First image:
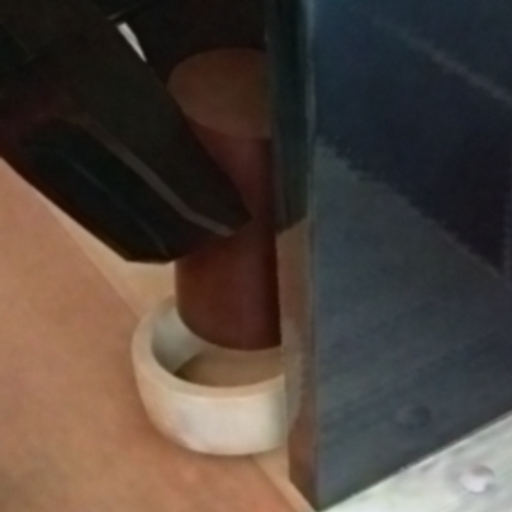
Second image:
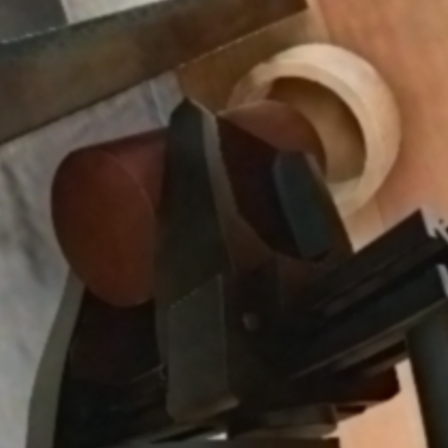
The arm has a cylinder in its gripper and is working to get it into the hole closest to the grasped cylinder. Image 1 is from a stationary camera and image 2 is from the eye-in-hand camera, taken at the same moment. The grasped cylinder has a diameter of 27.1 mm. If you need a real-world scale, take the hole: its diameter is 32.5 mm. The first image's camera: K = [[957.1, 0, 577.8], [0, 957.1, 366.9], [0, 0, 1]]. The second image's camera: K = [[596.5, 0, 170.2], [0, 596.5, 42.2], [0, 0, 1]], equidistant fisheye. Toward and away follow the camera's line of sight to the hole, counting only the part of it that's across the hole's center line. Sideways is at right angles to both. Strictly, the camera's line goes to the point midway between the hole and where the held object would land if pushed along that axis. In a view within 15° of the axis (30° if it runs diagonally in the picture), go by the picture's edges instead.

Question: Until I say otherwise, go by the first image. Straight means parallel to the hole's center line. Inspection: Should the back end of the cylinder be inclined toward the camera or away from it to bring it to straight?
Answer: The back end should be inclined 8° away from the camera.
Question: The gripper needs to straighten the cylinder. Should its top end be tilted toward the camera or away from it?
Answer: away
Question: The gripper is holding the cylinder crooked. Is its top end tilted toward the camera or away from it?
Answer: toward
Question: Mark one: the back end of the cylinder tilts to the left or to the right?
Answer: right
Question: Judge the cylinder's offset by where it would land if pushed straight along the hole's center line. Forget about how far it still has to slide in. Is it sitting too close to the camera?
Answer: No
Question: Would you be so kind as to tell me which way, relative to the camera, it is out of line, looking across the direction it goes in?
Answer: Away from the camera
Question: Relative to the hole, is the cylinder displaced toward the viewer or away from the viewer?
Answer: Away from the viewer
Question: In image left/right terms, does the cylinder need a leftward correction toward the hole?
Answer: Yes
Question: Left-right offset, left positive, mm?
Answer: -2.9 mm
